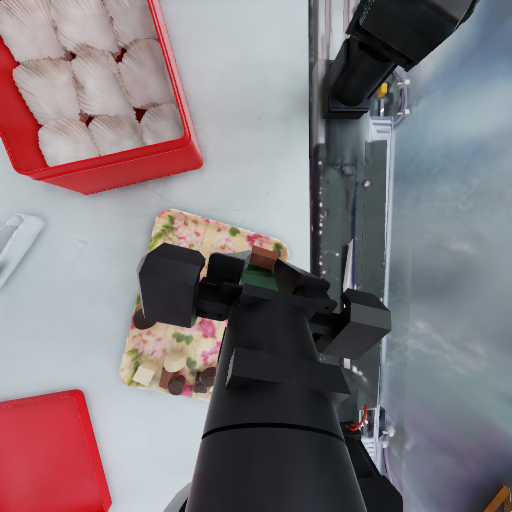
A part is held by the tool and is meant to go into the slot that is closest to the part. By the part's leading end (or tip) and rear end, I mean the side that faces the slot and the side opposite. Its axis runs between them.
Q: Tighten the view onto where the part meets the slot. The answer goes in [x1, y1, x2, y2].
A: [210, 210, 310, 310]
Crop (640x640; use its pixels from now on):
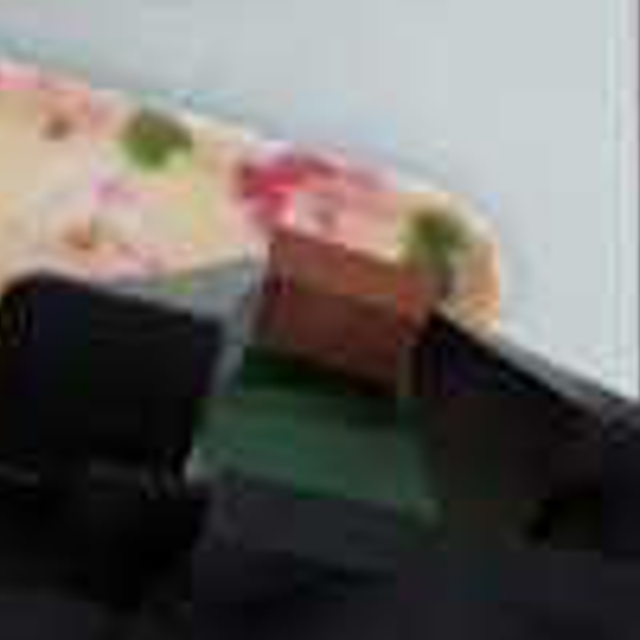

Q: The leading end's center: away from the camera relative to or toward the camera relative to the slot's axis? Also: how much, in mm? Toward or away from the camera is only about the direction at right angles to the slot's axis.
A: Unclear from this view: somewhere between 9.0 mm toward and 3.0 mm away. I'd look again from closer, or from another side.

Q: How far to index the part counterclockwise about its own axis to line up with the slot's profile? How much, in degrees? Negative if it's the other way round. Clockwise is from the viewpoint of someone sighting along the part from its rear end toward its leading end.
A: 9

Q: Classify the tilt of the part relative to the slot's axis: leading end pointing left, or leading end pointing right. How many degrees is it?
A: left, 8 degrees

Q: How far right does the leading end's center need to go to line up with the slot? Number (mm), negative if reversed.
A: 0.0

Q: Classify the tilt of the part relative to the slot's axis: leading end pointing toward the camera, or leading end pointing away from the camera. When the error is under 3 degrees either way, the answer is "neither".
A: away

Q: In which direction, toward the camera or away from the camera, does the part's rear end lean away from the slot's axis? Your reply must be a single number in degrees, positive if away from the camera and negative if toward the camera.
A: -9
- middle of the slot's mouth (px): (318, 373)
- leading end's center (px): (322, 346)
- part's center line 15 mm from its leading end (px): (343, 291)
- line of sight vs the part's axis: 52 degrees
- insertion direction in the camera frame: [-0.13, 0.89, 0.44]
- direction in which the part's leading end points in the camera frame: [-0.26, 0.77, 0.58]
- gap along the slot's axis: 6.9 mm
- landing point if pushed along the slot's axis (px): (318, 374)
